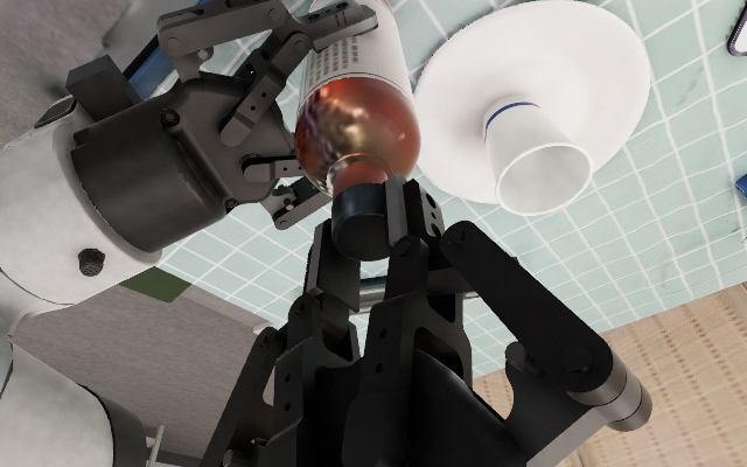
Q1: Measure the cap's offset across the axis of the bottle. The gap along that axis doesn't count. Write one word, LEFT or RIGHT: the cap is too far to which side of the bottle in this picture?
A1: RIGHT
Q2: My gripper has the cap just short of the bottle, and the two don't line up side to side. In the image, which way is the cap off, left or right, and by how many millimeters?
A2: Right, 2.5 mm
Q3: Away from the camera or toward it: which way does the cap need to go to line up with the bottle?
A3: away
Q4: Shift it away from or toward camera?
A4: Away
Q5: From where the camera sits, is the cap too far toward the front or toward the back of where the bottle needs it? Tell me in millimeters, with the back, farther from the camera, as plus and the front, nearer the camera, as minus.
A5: -3.0 mm
